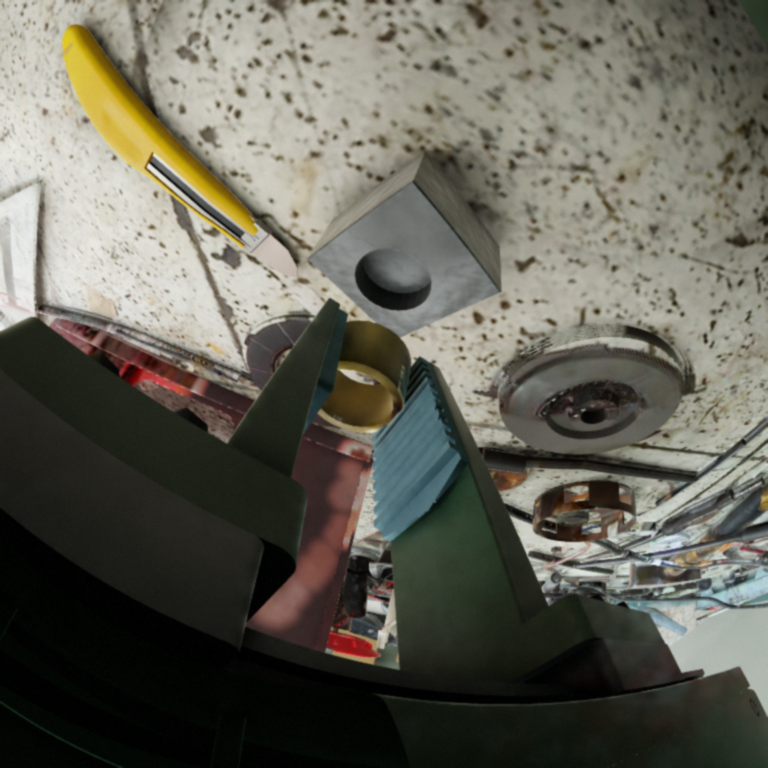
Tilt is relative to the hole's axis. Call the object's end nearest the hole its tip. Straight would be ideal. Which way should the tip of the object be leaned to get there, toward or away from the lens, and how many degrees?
Toward the lens, 9°

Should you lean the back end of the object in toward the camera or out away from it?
away

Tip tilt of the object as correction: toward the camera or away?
As correction, the tip should be tilted 9° toward the camera.
